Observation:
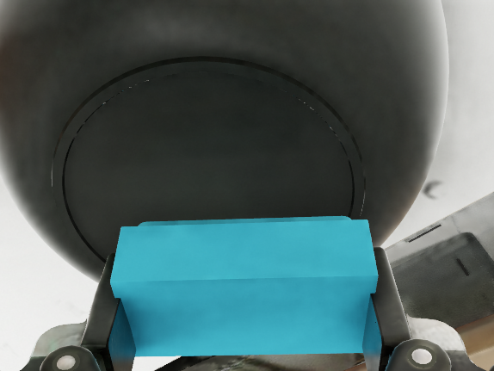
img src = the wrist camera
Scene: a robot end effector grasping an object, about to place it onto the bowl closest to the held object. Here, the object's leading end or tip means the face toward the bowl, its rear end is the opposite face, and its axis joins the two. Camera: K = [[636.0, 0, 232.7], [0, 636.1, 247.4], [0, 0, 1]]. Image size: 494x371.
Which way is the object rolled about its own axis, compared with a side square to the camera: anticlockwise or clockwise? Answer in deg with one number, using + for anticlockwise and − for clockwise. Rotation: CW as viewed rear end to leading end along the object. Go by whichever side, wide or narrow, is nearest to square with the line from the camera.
3
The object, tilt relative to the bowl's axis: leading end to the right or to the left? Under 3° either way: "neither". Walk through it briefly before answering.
Leading end at [245, 252]
20 mm back along its center line: [245, 307]
If it were straight, that would be at [245, 305]
The difference has a component of 0.4 px to the left
At about 3.84 px/mm, that's 0.4 / 3.84 = 0.1 mm
Its rear end leans asin(0.1 / 20) = 0° that way
=> neither
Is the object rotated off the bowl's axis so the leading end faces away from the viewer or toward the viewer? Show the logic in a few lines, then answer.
If it were straight, the object would be seen about 44° from end-on
It's seen about 47° from end-on
Its rear end leans 47 - 44 = 3° away from the viewer, so its leading end points toward the viewer
=> Toward
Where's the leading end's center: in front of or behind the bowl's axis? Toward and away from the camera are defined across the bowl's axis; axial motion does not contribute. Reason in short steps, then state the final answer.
Leading end at [245, 252], bowl at [208, 201]
Gap along the axis ≈ 22.5 mm
Pushed straight on, it lands at [245, 201]
Its miss has a component of 1.6 px toward the viewer
Scale that way ≈ 2.51 px/mm
Offset = 1.6 / 2.51 = 0.6 mm
=> In front
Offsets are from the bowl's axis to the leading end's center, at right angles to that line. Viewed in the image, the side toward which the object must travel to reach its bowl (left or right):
Left
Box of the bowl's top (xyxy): [44, 50, 372, 307]
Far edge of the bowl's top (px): [208, 308]
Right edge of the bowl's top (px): [370, 206]
